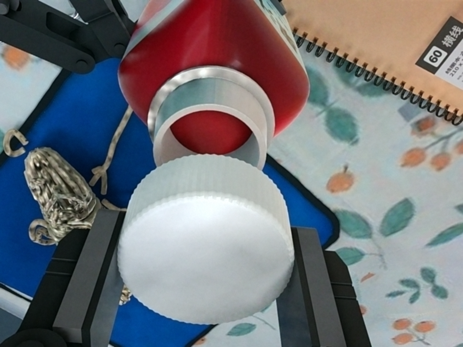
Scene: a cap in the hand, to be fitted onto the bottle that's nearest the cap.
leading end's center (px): [208, 222]
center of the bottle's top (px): [209, 155]
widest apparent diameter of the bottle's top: 113 px
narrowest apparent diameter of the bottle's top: 95 px
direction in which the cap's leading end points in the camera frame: [-0.01, -0.54, 0.84]
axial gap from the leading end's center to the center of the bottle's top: 24.2 mm
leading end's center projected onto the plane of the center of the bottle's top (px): [211, 169]
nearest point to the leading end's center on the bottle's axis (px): [206, 206]
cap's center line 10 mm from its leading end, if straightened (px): [206, 249]
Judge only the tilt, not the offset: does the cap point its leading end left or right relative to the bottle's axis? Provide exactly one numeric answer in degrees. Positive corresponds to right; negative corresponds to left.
-1
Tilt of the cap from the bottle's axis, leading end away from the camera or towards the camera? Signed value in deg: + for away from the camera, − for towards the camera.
2
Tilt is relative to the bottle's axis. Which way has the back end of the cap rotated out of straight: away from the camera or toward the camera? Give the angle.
Toward the camera, 2°
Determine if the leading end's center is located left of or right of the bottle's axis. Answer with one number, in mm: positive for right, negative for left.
0.8
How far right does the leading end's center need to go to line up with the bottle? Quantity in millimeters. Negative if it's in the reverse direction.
-0.8
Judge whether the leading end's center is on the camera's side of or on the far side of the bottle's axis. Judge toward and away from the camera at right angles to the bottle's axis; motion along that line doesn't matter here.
far side
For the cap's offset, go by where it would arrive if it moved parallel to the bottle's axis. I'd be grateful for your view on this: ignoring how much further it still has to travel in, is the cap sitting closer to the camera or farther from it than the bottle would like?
farther
